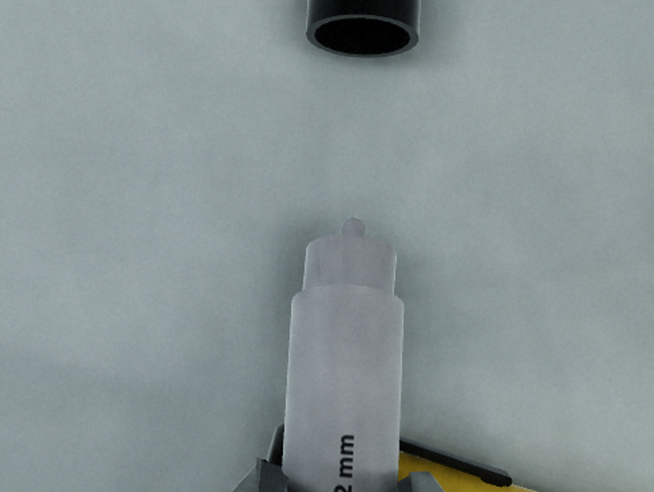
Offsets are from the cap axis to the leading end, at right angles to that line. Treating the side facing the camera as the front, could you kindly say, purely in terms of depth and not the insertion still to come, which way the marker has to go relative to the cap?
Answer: Toward the back
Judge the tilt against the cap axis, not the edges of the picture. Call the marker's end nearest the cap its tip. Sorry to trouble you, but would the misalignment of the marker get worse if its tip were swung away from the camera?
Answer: Yes
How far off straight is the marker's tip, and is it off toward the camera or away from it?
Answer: 12°, away from the camera
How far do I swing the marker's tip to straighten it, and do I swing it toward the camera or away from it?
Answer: 12°, toward the camera
